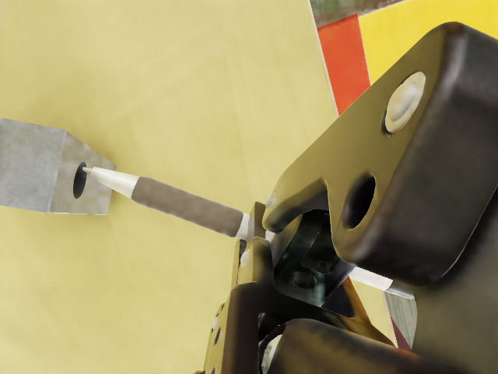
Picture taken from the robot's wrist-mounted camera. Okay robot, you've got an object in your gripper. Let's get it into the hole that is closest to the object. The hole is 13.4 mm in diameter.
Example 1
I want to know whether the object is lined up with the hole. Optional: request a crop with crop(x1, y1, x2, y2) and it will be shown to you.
crop(30, 70, 210, 250)
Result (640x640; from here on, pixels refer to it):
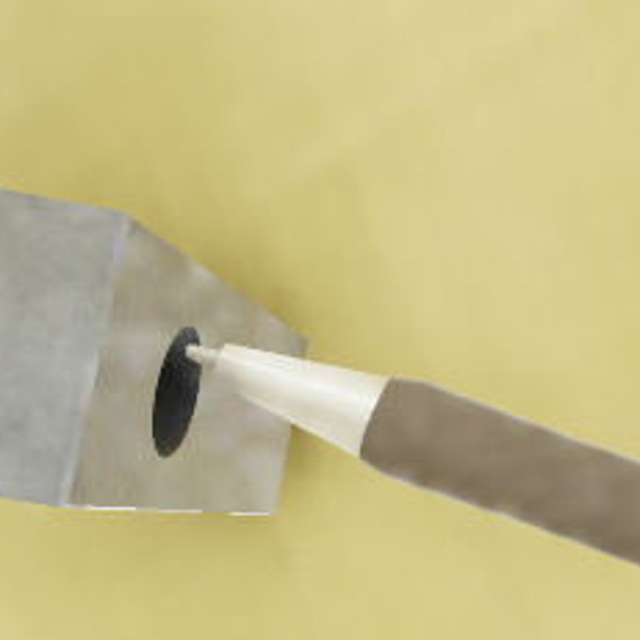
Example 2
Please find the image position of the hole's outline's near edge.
(155, 389)
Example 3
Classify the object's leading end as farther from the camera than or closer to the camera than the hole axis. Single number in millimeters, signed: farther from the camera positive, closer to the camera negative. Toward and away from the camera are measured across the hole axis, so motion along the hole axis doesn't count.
-6.9
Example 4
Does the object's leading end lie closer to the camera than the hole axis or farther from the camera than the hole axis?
Closer
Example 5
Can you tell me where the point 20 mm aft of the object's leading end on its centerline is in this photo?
(390, 423)
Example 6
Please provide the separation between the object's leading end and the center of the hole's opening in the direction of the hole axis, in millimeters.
2.3
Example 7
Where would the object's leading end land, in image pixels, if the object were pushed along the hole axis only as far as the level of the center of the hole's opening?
(163, 346)
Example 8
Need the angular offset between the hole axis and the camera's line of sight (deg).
73
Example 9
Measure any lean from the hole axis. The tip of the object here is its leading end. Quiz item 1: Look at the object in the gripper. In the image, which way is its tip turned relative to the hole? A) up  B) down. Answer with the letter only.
A
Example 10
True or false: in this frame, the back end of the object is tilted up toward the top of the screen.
False
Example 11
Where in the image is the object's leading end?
(188, 350)
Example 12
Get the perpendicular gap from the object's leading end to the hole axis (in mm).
8.1
